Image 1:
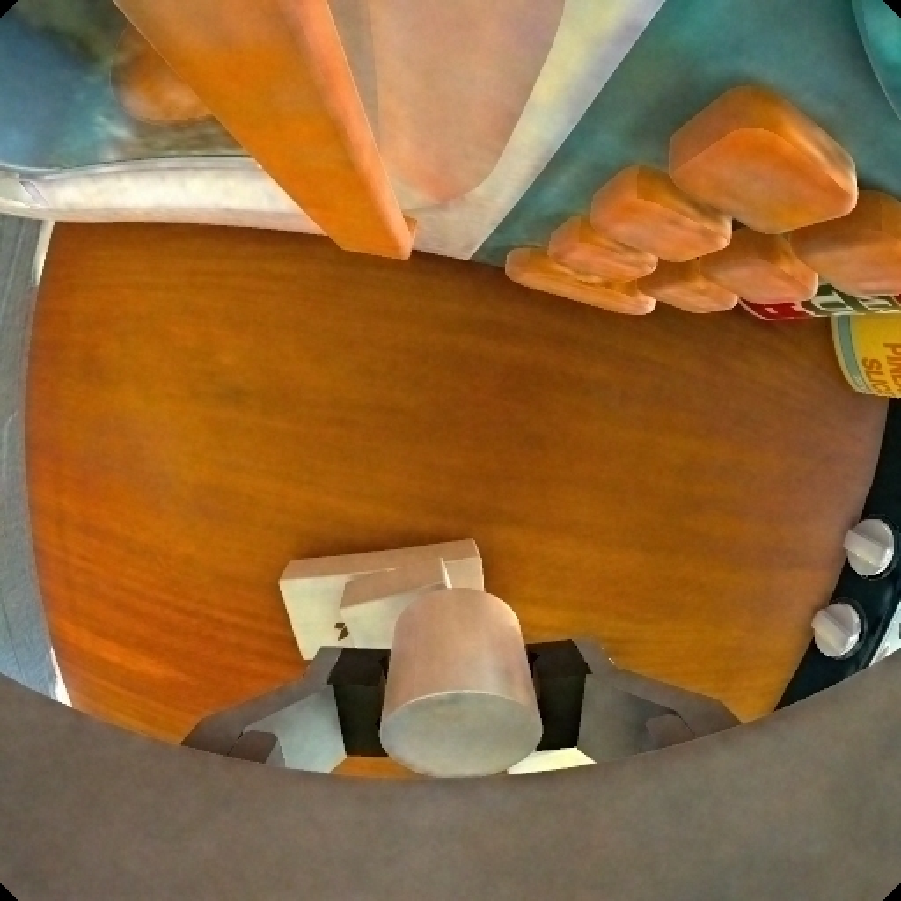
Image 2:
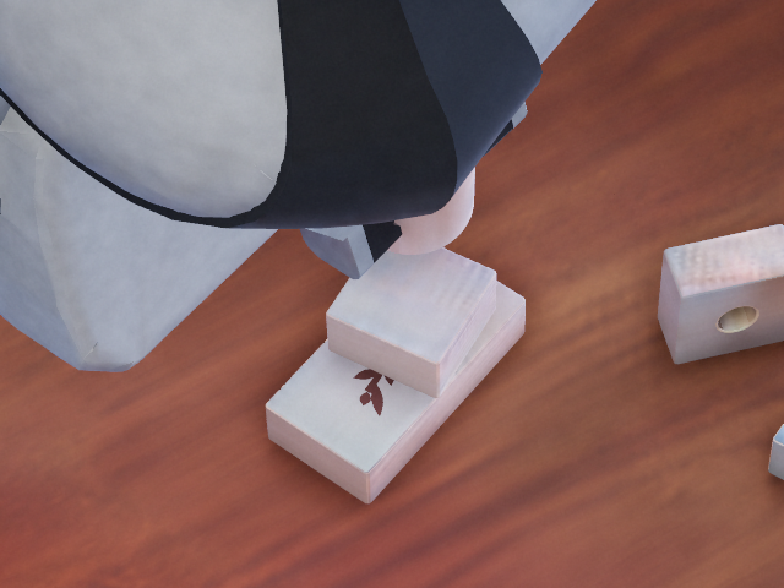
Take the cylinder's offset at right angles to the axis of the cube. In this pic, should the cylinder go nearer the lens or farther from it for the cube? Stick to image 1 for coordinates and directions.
Farther
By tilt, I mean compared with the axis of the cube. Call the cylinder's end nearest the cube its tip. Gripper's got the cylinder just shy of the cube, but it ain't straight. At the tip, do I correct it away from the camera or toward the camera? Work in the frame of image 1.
Away
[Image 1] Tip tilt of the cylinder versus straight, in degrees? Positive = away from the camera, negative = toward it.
-5°
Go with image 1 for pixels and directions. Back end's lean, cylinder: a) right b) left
b
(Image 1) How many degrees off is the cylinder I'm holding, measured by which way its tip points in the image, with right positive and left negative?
5°
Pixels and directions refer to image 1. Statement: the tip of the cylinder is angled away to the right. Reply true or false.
true
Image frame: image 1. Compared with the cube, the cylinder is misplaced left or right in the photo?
Right
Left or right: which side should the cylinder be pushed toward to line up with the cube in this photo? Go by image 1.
left
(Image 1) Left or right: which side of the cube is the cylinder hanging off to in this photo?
right
